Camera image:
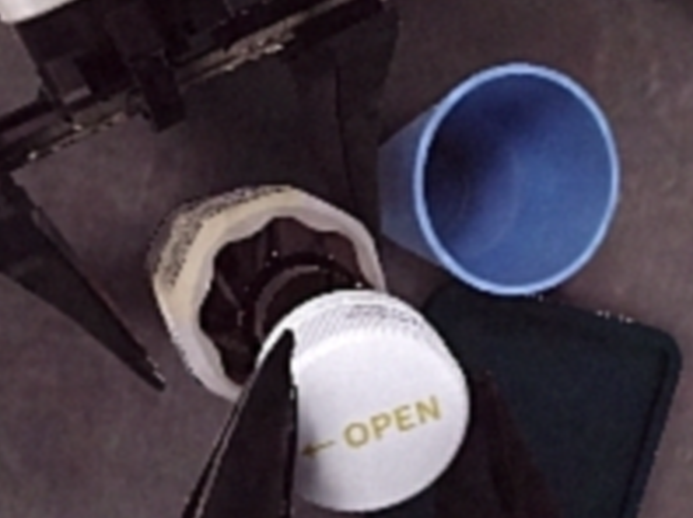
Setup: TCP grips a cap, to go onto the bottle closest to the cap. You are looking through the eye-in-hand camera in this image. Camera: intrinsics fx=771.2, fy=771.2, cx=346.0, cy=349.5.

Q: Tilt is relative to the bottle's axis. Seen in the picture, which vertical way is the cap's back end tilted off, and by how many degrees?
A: Down, 14°
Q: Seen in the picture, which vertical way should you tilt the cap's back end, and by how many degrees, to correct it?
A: Up, 14°
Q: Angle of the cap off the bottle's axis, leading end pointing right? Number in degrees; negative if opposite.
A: 5
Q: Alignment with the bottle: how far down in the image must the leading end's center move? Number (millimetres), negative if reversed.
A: -0.7
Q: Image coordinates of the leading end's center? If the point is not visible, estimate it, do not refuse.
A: (349, 379)
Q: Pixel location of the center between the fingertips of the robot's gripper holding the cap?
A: (363, 371)
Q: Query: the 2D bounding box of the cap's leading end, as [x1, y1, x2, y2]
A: [253, 289, 441, 460]
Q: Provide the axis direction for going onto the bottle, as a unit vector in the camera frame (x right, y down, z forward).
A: [-0.27, -0.18, 0.95]
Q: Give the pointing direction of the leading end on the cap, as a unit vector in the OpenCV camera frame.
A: [-0.18, -0.41, 0.89]
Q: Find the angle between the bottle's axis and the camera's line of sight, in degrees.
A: 16
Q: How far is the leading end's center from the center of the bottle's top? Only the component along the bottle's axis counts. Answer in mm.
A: Can't tell exactly from this far: about 34 to 52 mm. A closer look would help.
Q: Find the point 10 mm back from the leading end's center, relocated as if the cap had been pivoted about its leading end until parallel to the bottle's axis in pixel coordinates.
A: (368, 393)
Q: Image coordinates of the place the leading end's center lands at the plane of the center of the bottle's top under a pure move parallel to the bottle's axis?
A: (285, 330)
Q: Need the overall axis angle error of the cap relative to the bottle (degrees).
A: 15
